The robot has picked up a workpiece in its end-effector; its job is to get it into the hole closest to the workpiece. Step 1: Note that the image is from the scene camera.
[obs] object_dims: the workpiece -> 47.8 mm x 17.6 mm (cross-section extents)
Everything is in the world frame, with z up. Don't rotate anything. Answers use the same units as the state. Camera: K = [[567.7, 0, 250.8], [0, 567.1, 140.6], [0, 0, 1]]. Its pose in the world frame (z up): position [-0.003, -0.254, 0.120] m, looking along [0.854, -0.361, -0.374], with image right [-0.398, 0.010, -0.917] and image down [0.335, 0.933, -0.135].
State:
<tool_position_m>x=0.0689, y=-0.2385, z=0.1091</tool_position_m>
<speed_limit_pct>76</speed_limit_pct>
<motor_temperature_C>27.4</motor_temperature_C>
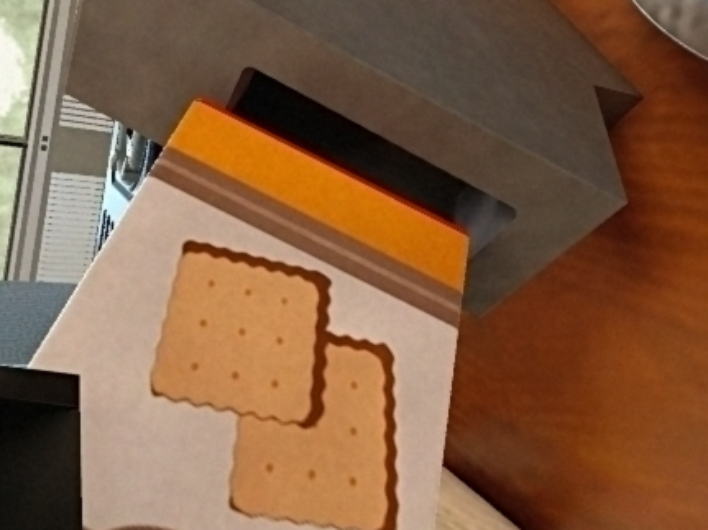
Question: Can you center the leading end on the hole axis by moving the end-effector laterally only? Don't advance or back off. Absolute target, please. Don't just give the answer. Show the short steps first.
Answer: Now at x=0.0689, y=-0.2385, z=0.1091
Move by x=-0.0018, y=0.0022, z=-0.0048
x: 0.0689 - 0.0018 = 0.0671
y: -0.2385 + 0.0022 = -0.2363
z: 0.1091 - 0.0048 = 0.1043
Final answer: x=0.0671, y=-0.2363, z=0.1043
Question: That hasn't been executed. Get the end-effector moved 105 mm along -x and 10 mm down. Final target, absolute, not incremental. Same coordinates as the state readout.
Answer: x=-0.0361, y=-0.2385, z=0.0991
